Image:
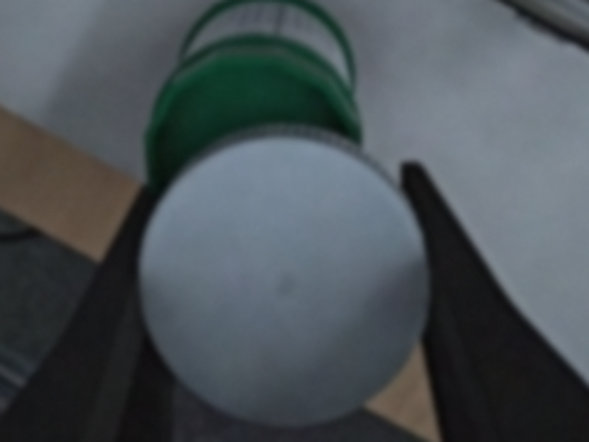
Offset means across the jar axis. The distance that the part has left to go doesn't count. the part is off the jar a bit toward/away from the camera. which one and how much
away, 11.6 mm
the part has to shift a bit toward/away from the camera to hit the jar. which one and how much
toward, 11.6 mm
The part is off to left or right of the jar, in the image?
Right
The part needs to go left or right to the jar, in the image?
Left
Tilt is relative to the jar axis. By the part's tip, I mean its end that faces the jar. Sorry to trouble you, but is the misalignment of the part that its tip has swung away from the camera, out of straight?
Yes
